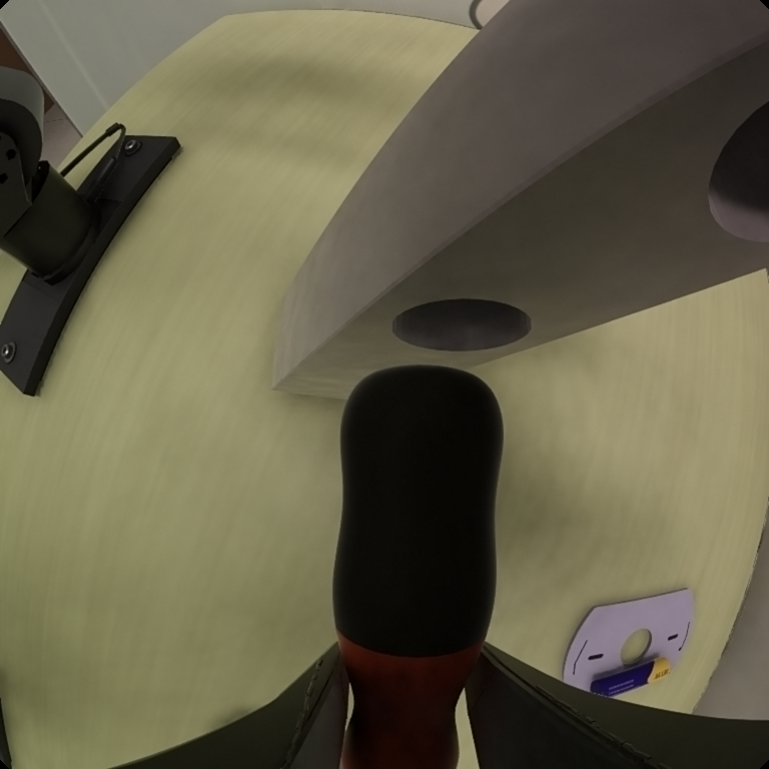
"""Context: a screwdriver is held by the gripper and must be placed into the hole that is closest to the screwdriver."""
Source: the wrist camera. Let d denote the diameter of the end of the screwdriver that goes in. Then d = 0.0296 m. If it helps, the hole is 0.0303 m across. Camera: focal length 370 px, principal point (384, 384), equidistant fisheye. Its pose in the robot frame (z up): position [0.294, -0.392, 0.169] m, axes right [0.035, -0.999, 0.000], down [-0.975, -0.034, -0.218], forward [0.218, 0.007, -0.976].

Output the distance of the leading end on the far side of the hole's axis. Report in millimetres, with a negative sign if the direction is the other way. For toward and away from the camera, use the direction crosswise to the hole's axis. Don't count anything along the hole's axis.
-7.6
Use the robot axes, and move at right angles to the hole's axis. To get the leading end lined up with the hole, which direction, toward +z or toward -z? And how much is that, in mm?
6.3 mm -z
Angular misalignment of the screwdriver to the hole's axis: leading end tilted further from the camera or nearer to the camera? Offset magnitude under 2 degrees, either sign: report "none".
none
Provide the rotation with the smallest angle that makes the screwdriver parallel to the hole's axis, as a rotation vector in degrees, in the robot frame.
[0, 1, 1]
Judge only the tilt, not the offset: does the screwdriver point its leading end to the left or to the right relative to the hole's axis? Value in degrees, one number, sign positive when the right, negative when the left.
1
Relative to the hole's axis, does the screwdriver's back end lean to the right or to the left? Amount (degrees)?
1 degree left
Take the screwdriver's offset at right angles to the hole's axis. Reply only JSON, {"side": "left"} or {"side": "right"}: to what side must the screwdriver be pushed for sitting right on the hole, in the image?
{"side": "right"}
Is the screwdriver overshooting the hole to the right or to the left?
left
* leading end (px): (423, 371)
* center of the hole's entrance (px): (461, 329)
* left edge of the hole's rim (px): (391, 330)
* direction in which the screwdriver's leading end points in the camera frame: [0.05, -0.98, 0.19]
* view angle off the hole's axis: 69 degrees
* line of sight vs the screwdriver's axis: 77 degrees
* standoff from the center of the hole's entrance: 11.4 mm
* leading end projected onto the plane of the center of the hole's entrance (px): (424, 316)
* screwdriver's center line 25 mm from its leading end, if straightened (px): (420, 507)
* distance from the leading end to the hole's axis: 10.8 mm
